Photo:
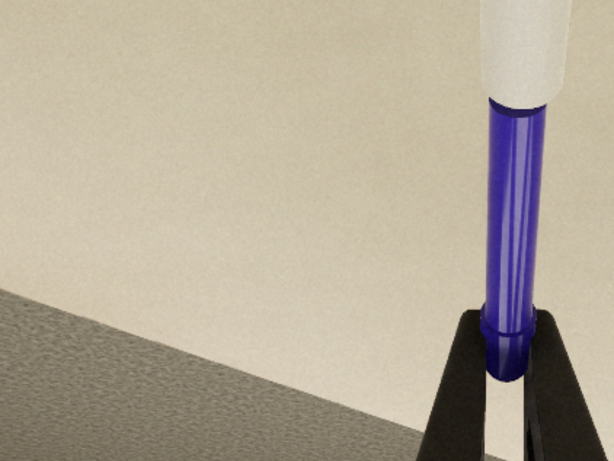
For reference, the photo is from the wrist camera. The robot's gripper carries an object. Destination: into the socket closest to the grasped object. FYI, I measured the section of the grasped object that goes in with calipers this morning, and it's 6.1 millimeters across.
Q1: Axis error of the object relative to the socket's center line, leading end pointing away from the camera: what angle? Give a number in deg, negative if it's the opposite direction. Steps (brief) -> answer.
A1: Leading end at x=518, y=98
30 mm back along its center line: x=509, y=284
If it were straight, that would be at x=511, y=254
The difference has a component of 31.5 px closer to the camera
At about 6.49 px/mm, that's 31.5 / 6.49 = 4.9 mm
Its tail end leans asin(4.9 / 30) = 9° that way, so its leading end points farther from the camera
Answer: 9
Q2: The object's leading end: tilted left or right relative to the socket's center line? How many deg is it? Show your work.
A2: Leading end at x=518, y=98
30 mm back along its center line: x=509, y=284
If it were straight, that would be at x=511, y=254
The difference has a component of 0.7 px left
At about 7.58 px/mm, that's 0.7 / 7.58 = 0.1 mm
Its tail end leans asin(0.1 / 30) = 0° that way
Answer: 0°
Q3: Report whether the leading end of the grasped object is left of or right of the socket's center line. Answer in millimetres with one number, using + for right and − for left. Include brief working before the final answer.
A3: Leading end at x=518, y=98, socket at x=522, y=78
Gap along the axis ≈ 2.3 mm
Pushed straight in, it lands at x=518, y=82
Its miss has a component of 3.3 px left
Scale that way ≈ 9.99 px/mm
Offset = 3.3 / 9.99 = 0.3 mm
Answer: -0.3
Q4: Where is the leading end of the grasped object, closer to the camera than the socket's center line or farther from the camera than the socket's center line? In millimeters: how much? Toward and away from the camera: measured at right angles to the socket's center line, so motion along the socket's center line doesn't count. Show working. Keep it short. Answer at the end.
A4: Leading end at x=518, y=98, socket at x=522, y=78
Gap along the axis ≈ 2.3 mm
Pushed straight in, it lands at x=518, y=82
Its miss has a component of 5.0 px closer to the camera
Scale that way ≈ 7.42 px/mm
Offset = 5.0 / 7.42 = 0.7 mm
Answer: closer, 0.7 mm
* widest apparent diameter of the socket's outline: 68 px
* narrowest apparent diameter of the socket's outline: 50 px
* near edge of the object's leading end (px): x=517, y=117
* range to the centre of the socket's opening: 8.6 cm
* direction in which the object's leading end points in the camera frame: [0.00, -0.63, -0.77]
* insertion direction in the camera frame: [-0.01, -0.50, -0.87]
